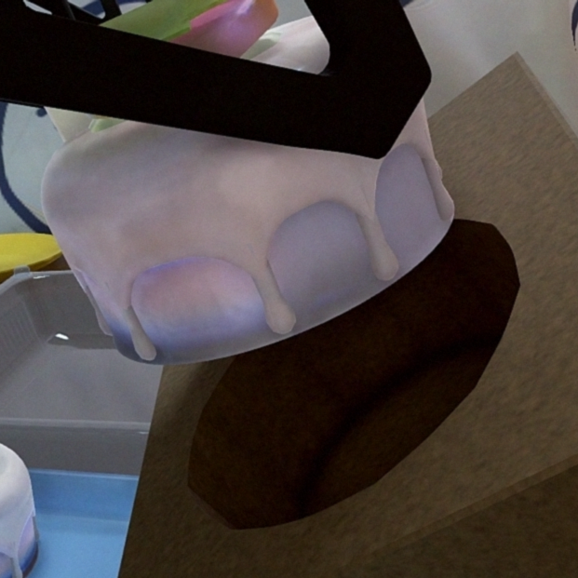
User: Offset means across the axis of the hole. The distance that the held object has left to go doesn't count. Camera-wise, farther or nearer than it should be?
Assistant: Farther

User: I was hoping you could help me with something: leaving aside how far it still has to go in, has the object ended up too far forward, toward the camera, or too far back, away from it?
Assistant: back

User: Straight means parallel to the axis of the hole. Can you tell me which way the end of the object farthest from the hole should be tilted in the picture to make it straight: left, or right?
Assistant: Left

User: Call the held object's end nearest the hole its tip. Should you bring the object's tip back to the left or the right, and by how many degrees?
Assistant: The right, 20°

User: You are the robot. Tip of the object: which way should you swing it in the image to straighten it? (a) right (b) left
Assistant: a
